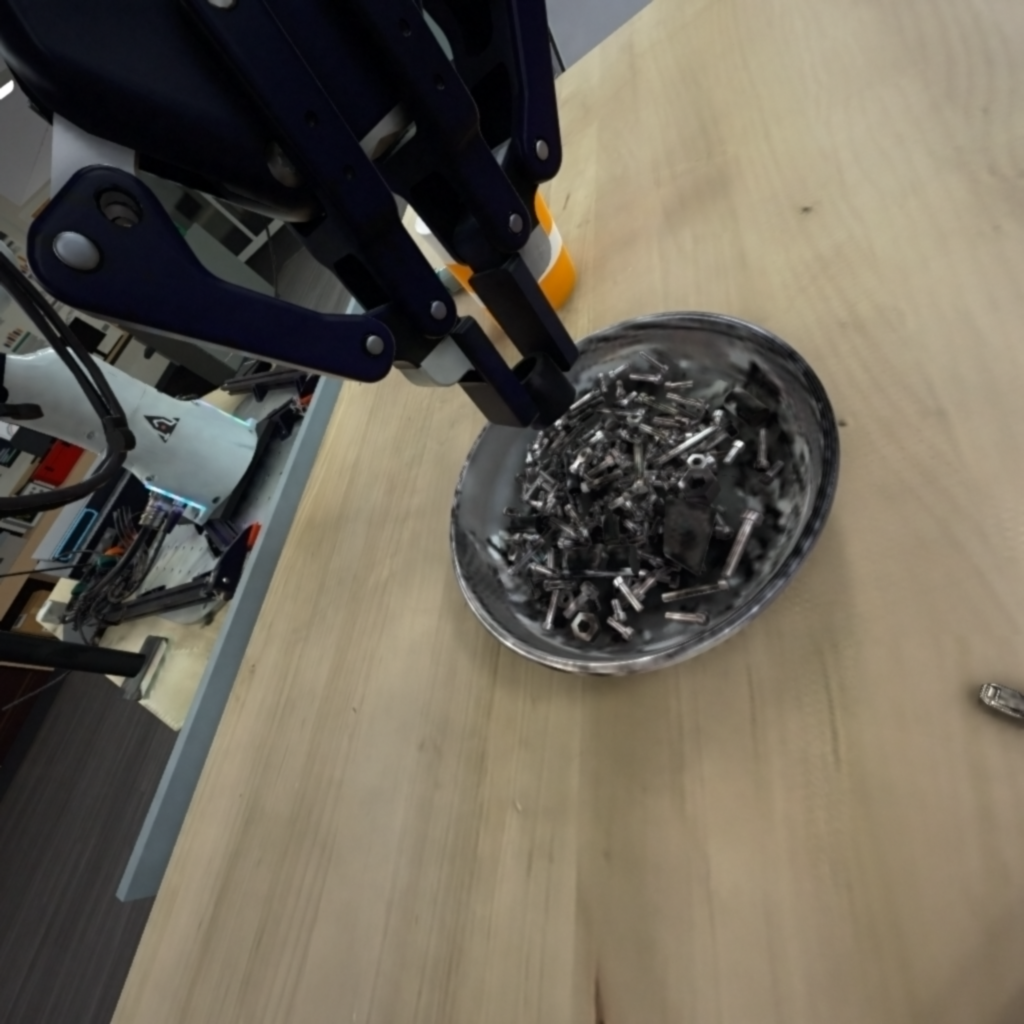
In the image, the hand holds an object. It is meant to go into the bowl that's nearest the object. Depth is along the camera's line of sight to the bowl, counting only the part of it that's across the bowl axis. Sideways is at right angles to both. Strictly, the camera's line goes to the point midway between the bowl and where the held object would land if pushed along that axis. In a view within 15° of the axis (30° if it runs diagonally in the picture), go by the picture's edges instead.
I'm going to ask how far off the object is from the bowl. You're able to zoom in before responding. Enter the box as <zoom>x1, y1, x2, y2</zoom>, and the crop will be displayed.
<zoom>400, 130, 1010, 740</zoom>
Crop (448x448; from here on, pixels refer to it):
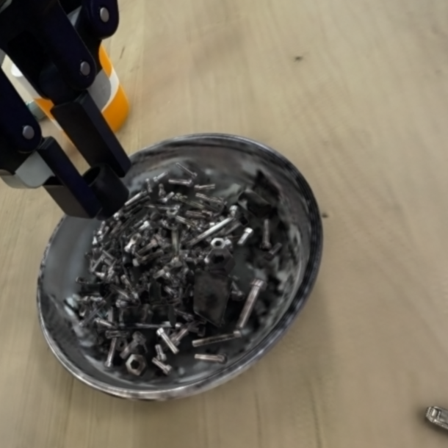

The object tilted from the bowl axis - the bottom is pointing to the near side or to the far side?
near side

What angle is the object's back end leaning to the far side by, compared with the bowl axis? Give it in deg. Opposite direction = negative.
15

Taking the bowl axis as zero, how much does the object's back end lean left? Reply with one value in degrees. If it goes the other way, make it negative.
2

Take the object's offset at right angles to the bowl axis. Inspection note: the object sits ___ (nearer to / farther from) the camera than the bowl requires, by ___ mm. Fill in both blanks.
Farther from, 13 mm

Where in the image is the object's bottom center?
(111, 203)

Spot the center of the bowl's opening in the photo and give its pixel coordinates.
(144, 246)

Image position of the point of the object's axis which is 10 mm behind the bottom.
(98, 188)

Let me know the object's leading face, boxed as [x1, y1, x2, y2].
[95, 187, 129, 220]

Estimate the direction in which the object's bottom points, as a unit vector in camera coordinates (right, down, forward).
[0.65, 0.55, 0.53]

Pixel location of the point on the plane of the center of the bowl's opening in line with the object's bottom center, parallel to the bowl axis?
(133, 230)
